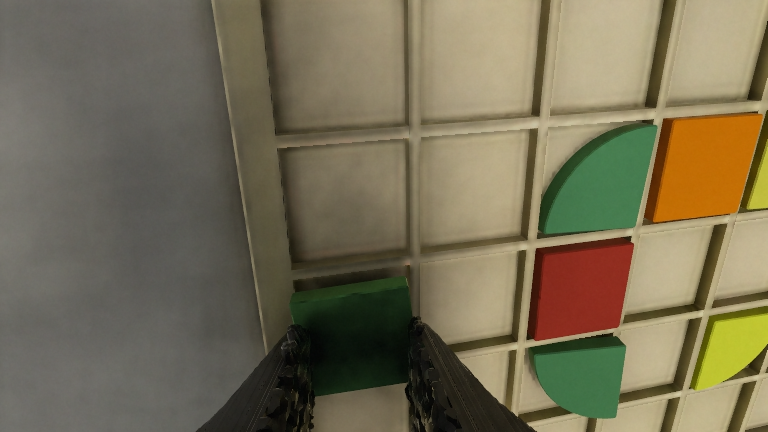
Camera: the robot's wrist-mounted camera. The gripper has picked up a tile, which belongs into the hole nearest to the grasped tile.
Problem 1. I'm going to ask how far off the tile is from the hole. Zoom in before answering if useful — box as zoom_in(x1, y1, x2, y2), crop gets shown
zoom_in(280, 222, 490, 432)
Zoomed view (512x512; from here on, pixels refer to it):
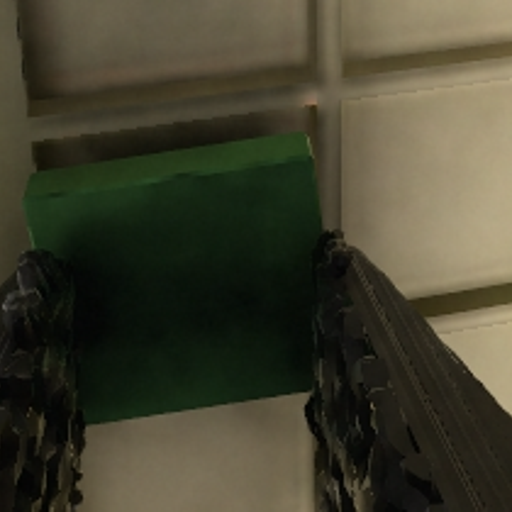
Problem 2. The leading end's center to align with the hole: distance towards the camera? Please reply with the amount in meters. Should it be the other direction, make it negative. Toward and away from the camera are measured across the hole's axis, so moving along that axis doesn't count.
0.000
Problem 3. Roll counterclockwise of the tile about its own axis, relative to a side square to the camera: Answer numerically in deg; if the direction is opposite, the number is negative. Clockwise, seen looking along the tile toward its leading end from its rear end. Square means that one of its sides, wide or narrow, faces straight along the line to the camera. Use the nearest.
9
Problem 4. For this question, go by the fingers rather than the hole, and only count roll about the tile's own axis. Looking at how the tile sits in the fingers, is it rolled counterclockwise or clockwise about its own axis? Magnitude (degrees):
counterclockwise, 8 deg
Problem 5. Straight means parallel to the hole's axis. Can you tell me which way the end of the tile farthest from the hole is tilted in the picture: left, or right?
Left
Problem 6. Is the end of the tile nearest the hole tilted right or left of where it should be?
right
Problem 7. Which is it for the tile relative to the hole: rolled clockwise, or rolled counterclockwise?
counterclockwise
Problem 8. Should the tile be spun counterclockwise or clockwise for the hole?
Clockwise
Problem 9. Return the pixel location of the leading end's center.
(190, 267)
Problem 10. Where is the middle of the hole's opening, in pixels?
(185, 246)
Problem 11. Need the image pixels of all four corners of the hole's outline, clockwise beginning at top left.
(27, 139), (318, 103), (322, 338), (57, 382)
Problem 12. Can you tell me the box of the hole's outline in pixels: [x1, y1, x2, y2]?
[27, 103, 322, 382]
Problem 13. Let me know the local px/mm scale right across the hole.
10.2
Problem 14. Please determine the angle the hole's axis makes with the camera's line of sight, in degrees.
34 deg
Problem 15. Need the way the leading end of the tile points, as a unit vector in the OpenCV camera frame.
[-0.06, -0.34, 0.94]
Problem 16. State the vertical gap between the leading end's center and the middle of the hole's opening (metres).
0.003 m
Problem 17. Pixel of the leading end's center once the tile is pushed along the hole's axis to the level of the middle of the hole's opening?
(185, 248)
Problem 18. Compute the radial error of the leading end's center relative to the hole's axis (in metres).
0.000 m
